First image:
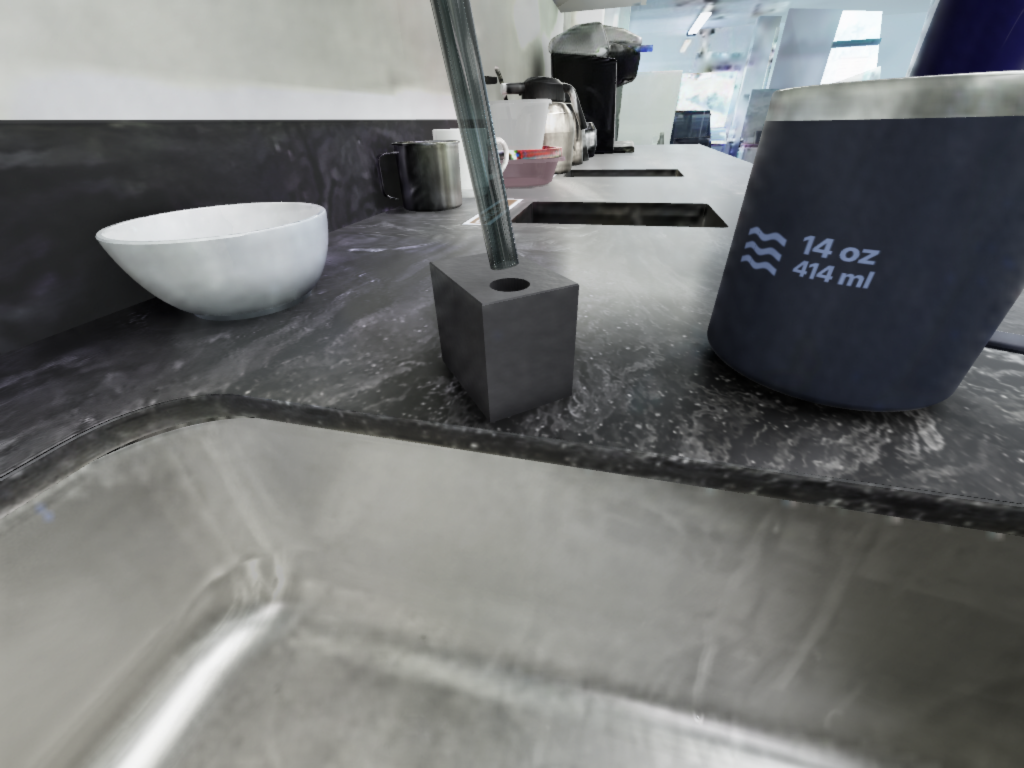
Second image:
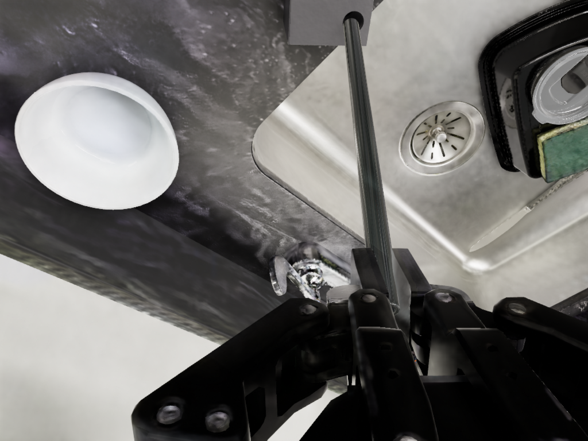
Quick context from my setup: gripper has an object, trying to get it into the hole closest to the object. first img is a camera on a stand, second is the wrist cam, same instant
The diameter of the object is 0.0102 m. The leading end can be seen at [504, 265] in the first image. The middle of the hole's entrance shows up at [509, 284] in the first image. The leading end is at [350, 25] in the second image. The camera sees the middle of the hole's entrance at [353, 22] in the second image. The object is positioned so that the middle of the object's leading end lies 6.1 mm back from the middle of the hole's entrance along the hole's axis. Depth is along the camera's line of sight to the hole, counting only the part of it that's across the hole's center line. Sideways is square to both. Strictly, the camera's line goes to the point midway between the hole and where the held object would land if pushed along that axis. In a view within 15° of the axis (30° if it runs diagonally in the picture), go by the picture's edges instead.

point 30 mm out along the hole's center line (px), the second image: [362, 38]
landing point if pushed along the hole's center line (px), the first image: [505, 282]
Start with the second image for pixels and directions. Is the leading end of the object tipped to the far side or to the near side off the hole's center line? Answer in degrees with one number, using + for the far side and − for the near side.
-2.9
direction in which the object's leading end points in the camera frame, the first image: [0.20, 0.84, 0.51]
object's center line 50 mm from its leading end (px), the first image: [469, 92]
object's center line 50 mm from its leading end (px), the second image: [355, 66]
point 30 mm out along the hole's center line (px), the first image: [506, 190]
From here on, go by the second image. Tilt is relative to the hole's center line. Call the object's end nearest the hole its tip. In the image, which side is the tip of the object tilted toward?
Right
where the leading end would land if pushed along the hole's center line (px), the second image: [349, 22]
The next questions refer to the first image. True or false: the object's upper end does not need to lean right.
false
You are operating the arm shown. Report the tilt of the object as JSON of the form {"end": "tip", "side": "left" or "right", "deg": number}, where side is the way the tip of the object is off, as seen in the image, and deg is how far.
{"end": "tip", "side": "right", "deg": 9.7}
